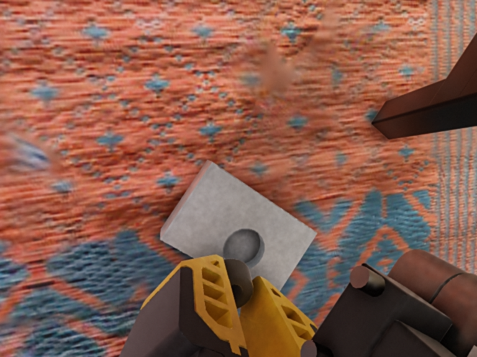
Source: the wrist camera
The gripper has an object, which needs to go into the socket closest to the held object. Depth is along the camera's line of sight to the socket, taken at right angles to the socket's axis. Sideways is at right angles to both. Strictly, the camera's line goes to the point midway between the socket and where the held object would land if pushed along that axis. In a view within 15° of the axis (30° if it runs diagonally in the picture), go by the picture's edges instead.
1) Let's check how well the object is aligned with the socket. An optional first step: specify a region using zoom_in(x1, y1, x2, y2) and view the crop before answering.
zoom_in(150, 197, 310, 357)
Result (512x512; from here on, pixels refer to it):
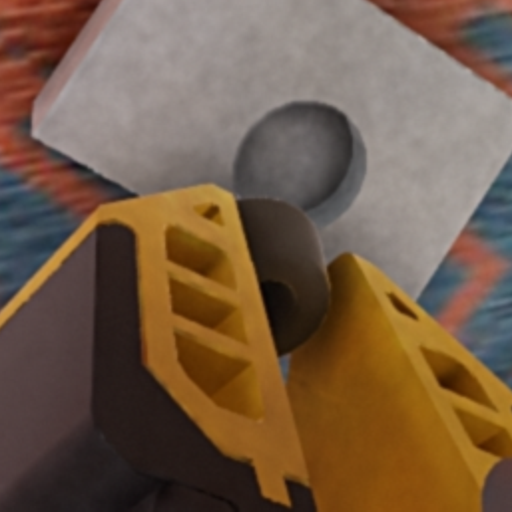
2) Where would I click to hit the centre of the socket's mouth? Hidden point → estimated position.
(301, 167)
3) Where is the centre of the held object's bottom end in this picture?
(247, 253)
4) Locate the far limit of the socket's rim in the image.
(332, 223)
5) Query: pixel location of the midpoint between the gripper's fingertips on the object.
(268, 238)
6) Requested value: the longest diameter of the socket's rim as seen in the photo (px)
141 px
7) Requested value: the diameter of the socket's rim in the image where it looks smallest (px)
127 px
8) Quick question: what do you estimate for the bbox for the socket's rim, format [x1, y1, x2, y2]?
[233, 101, 366, 233]
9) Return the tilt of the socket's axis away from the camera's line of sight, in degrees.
26°
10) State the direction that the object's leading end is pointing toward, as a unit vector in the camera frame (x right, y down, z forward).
[-0.21, -0.38, 0.90]
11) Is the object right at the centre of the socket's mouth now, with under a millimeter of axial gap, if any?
no
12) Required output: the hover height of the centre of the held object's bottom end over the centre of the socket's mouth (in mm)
11.7 mm
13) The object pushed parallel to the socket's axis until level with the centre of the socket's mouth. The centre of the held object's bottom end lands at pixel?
(235, 224)
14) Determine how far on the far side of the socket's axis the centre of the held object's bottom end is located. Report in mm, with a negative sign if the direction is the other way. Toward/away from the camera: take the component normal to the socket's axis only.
2.8
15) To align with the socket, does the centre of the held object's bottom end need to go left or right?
right
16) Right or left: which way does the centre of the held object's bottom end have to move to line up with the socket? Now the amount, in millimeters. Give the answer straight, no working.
right, 15.9 mm
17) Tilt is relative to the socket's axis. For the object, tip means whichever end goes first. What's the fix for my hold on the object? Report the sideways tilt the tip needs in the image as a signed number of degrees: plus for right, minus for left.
-9°
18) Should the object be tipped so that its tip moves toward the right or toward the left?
Its tip should move toward the left.
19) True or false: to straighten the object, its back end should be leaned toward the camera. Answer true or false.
true
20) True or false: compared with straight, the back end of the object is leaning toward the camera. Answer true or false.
false
